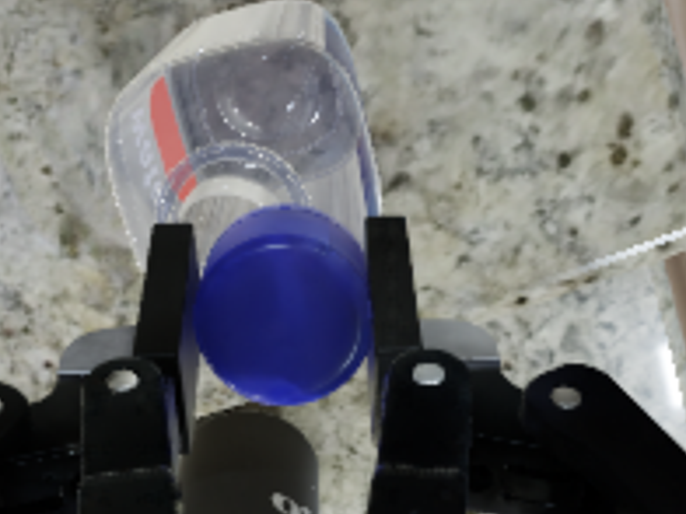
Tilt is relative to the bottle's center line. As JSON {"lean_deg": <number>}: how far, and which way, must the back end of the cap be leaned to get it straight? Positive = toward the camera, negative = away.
{"lean_deg": -4}

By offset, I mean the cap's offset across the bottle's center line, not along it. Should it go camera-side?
Yes.

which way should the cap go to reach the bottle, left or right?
left

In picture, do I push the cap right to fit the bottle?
No

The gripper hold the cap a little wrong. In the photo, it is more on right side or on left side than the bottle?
Right side
